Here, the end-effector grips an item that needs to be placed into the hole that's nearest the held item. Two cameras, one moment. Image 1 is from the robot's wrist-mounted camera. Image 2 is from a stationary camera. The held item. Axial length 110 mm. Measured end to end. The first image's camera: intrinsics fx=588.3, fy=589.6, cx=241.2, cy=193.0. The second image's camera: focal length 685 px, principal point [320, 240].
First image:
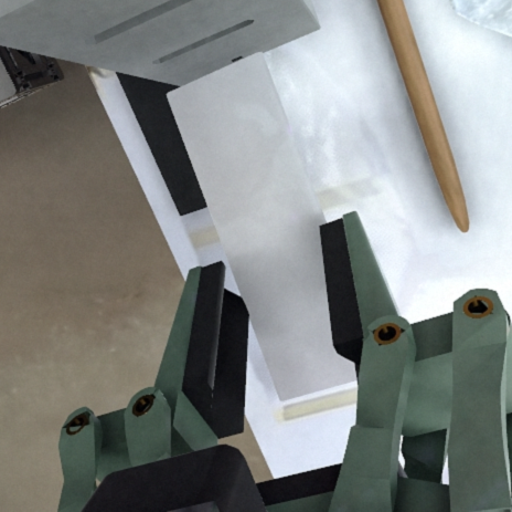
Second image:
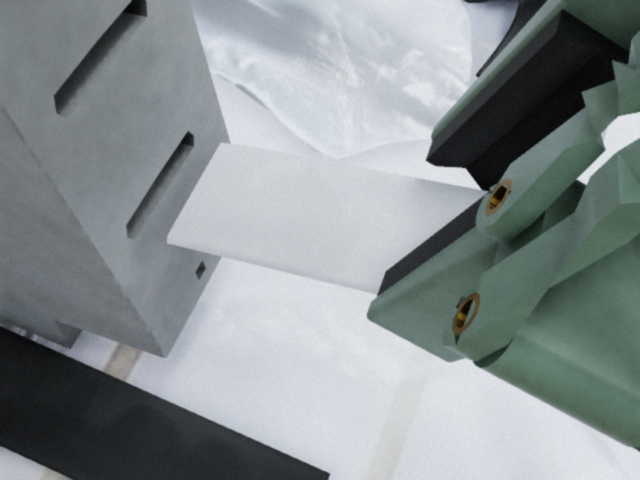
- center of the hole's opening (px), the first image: [202, 42]
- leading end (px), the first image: [212, 73]
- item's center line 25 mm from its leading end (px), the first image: [238, 143]
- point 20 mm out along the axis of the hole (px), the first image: [222, 98]
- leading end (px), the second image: [196, 190]
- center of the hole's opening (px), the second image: [161, 183]
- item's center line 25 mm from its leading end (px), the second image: [281, 208]
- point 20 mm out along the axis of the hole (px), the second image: [226, 200]
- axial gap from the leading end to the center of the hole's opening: 11.1 mm
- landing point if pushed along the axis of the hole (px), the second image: [161, 181]
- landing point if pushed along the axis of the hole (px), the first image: [201, 41]

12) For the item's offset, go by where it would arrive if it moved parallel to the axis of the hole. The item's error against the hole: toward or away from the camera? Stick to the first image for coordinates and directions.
Toward

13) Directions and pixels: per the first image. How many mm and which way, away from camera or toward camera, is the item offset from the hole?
0.8 mm toward the camera.

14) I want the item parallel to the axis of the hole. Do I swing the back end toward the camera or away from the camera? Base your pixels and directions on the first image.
away

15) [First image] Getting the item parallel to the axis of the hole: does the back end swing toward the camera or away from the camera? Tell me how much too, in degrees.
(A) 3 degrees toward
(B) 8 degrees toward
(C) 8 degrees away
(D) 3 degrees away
D

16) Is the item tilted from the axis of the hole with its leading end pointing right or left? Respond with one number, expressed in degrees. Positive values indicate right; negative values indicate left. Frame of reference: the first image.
-1

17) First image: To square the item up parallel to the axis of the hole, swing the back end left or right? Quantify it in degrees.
1 degree left

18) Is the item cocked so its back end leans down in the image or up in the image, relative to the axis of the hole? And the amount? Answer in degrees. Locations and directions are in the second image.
3 degrees up

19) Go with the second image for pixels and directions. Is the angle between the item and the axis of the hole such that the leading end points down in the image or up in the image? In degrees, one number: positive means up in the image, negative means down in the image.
-3
